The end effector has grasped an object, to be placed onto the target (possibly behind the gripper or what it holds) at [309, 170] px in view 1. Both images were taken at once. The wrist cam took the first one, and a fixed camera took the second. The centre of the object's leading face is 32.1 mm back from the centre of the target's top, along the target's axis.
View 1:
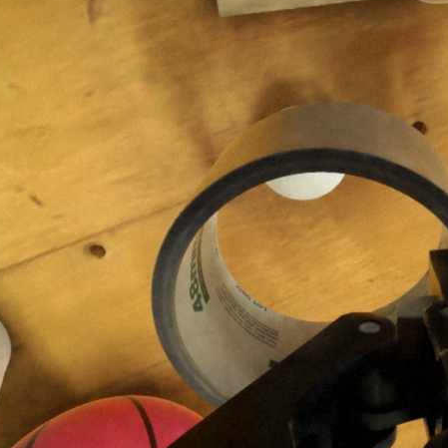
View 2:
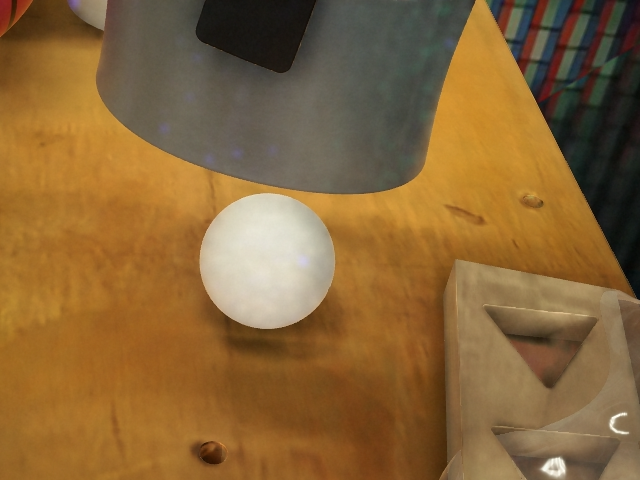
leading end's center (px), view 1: (328, 226)
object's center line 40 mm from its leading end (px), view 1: (321, 289)
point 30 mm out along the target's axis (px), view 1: (320, 202)
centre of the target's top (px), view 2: (277, 209)
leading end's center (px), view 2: (264, 111)
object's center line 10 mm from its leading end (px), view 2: (272, 76)
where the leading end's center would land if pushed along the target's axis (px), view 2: (247, 206)
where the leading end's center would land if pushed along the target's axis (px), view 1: (314, 189)
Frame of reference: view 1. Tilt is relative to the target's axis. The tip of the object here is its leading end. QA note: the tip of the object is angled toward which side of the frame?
Right
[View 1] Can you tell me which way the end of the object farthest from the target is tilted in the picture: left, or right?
Left
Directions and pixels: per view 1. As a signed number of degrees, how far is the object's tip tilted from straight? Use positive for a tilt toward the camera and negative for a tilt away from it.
-6°
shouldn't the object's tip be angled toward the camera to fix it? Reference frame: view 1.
yes
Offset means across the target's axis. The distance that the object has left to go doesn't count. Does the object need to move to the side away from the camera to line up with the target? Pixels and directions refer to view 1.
No
